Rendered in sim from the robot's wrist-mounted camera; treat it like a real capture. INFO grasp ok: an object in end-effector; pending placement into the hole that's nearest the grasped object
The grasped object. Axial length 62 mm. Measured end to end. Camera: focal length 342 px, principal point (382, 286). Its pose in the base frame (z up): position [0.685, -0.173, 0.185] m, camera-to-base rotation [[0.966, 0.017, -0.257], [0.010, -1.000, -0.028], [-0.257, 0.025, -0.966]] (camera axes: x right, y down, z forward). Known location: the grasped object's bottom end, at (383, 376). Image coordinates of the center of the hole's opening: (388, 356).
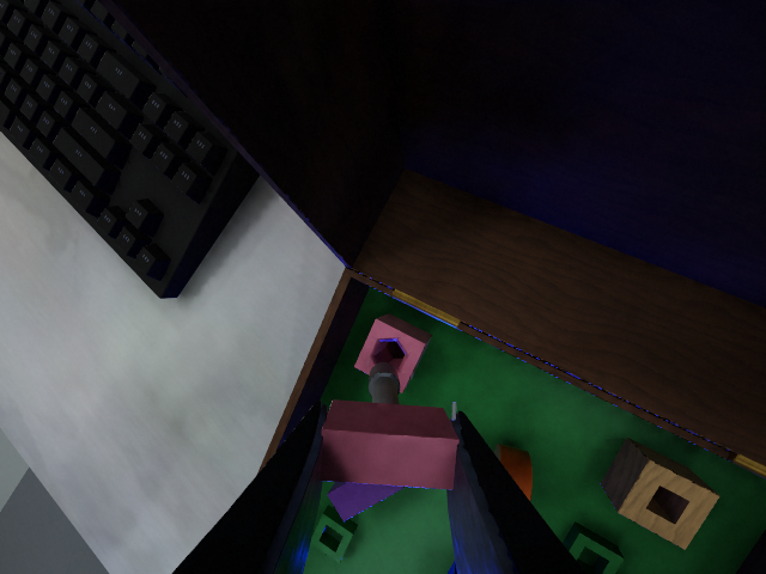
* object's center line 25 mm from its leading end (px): (385, 398)
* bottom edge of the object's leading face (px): (383, 390)
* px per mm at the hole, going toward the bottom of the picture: 2.1
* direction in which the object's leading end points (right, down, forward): [-0.02, -0.03, 1.00]
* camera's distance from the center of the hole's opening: 16.2 cm
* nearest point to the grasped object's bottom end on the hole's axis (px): (375, 368)
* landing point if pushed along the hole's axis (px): (396, 362)
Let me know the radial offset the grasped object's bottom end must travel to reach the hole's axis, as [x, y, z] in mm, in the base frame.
[-3.5, 2.8, 0.0]
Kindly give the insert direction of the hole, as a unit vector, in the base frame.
[0.00, 0.00, -1.00]
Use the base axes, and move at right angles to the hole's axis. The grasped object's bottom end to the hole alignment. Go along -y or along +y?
+y
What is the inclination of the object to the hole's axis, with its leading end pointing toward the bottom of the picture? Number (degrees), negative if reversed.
-0.4
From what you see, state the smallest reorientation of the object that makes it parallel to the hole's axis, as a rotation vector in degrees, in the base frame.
[0, -16, 0]
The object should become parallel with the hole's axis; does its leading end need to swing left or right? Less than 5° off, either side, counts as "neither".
right
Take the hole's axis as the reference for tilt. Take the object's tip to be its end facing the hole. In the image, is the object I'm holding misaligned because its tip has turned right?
No
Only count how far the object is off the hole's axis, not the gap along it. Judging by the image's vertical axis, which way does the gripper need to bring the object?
Up
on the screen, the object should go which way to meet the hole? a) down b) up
b
